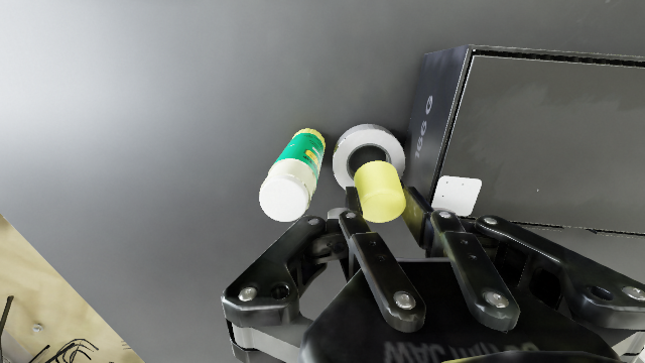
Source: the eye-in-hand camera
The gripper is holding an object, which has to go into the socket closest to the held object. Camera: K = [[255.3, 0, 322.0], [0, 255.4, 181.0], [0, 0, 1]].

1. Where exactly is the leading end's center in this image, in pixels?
[375, 178]

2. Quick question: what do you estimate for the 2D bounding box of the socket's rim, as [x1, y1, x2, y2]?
[348, 145, 389, 183]

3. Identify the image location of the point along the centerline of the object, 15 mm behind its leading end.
[378, 192]

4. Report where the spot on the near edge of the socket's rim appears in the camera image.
[362, 146]

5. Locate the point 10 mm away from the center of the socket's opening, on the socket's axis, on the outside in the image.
[369, 169]

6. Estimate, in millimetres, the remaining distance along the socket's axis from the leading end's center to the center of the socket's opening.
30.2 mm

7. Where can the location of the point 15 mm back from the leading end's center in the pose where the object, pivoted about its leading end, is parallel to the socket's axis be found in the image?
[378, 186]

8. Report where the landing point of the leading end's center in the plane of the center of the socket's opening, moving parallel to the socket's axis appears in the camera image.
[371, 164]

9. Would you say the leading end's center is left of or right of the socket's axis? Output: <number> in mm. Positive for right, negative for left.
2.0

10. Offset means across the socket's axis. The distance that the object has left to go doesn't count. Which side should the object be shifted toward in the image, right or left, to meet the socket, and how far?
Left, 2.0 mm

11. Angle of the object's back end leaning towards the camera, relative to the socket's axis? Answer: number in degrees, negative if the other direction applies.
-17

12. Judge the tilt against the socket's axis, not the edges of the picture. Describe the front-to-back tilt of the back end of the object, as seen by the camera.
Leaning away from the camera

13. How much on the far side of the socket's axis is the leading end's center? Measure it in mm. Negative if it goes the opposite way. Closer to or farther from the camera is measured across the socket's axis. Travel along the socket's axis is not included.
-0.2
